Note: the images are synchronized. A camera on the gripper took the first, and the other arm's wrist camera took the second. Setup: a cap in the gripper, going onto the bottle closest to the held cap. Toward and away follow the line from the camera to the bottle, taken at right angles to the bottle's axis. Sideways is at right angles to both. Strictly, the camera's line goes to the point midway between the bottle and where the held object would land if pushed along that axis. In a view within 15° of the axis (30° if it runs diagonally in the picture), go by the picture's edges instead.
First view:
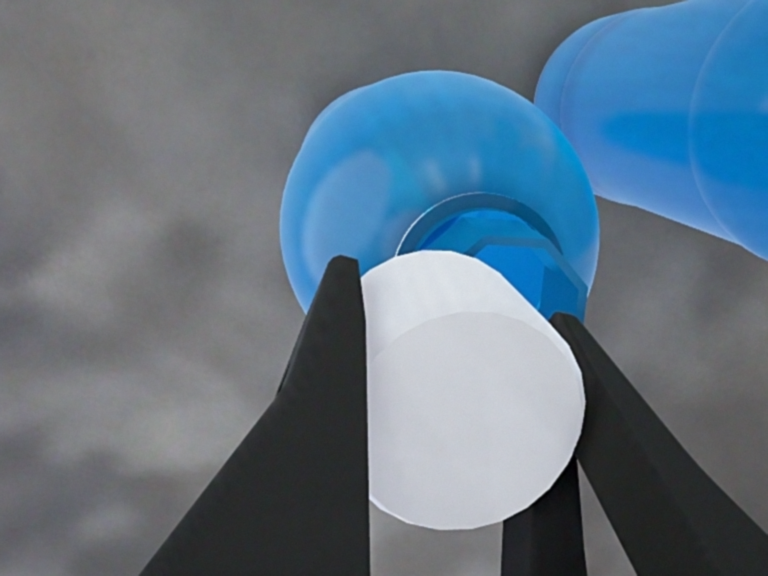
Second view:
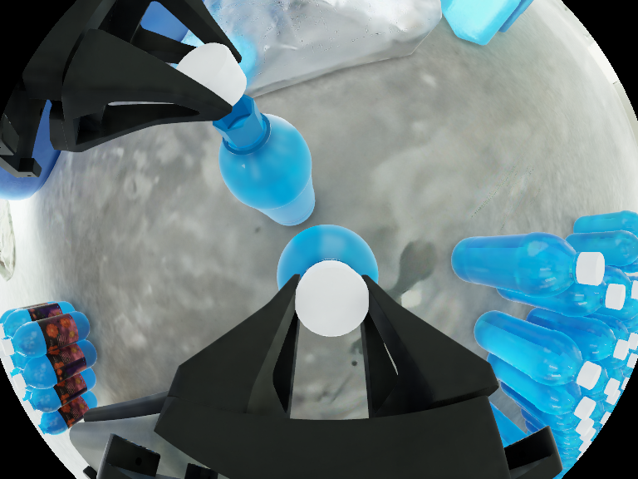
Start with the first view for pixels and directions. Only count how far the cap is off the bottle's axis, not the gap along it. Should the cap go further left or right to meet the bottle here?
right

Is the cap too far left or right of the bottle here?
left

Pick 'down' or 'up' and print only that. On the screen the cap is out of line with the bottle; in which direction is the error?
down

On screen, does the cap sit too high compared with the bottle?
No

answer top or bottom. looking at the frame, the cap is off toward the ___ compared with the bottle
bottom

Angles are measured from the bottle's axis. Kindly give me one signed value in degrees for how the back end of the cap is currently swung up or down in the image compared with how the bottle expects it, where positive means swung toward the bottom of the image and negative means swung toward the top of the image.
+4°

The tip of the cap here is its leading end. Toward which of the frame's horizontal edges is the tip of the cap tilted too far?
Toward the top edge

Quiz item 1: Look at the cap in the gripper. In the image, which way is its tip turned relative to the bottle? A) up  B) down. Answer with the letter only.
A

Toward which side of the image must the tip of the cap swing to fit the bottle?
Right
